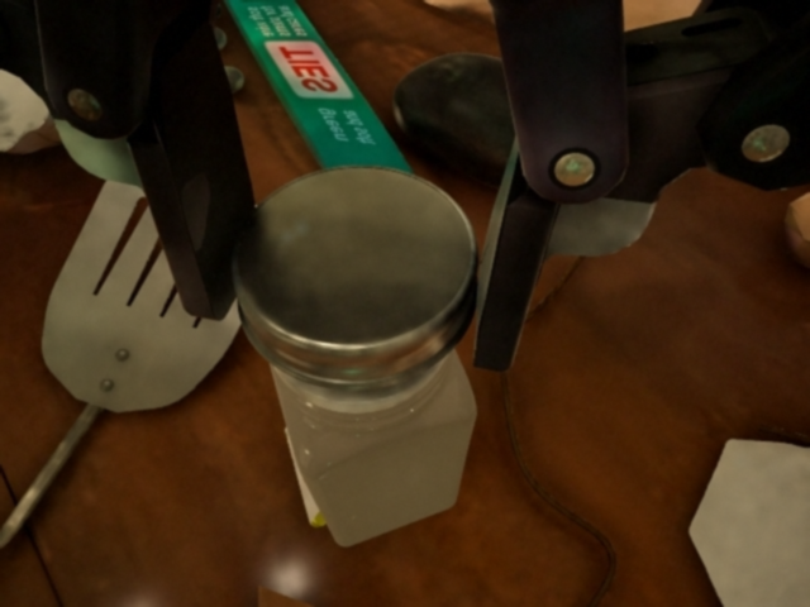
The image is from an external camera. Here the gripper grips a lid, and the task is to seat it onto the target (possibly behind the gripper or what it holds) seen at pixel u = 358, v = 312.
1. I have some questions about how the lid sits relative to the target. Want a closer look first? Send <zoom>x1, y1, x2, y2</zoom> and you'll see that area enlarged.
<zoom>160, 50, 570, 460</zoom>
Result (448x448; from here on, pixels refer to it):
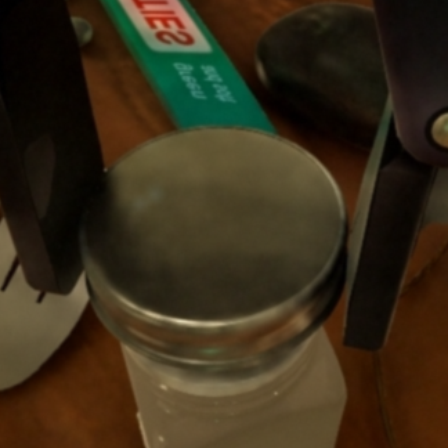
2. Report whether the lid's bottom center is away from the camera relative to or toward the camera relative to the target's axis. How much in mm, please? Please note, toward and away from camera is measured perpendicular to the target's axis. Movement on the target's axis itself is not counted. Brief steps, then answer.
Bottom at [217, 257], target at [217, 286]
Gap along the axis ≈ 10.3 mm
Pushed straight on, it lands at [221, 288]
Its miss has a component of 2.2 px toward the camera
Scale that way ≈ 4.62 px/mm
Offset = 2.2 / 4.62 = 0.5 mm
Final answer: Toward, 0.5 mm
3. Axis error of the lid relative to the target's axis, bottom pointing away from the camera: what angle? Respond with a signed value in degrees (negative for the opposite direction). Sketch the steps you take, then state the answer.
If it were straight, the lid would be seen about 34° from end-on
It's seen about 38° from end-on
Its back end leans 38 - 34 = 4° away from the camera, so its bottom points toward the camera
Final answer: -4
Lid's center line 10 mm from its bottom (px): [214, 219]
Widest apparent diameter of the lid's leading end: 263 px
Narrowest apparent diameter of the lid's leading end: 207 px
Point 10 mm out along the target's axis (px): [214, 256]
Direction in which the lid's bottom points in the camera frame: [0.00, 0.59, 0.81]
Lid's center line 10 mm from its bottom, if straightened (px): [213, 222]
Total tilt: 4 degrees
